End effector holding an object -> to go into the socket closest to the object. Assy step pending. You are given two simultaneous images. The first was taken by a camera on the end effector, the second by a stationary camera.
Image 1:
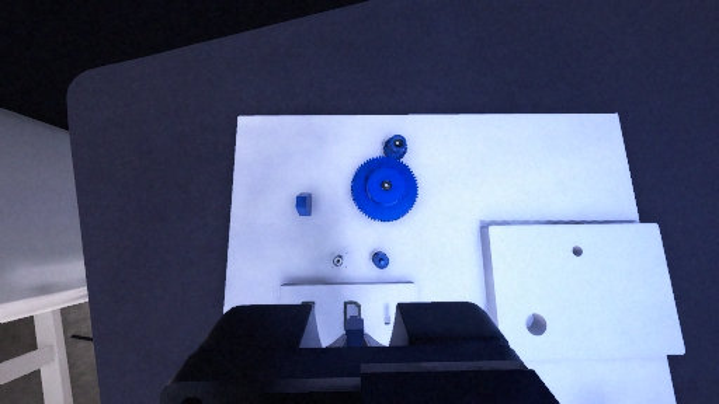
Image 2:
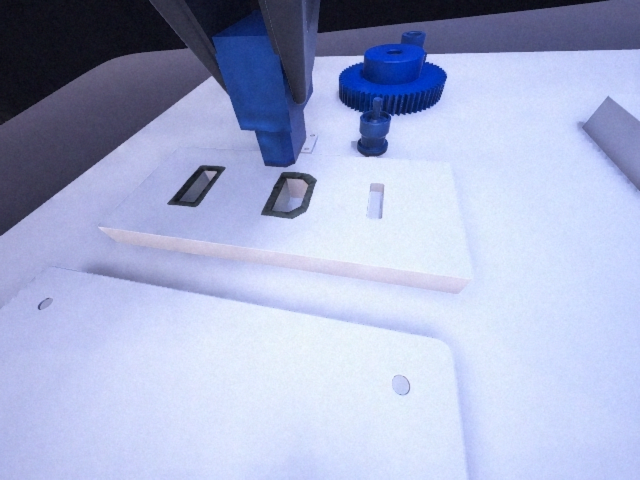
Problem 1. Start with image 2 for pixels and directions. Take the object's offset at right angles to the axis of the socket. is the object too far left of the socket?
no
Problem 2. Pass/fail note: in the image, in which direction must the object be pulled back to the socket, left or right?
Left
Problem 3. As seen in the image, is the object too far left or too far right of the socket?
Too far right
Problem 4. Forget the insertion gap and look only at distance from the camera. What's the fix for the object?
Move it away from the camera.
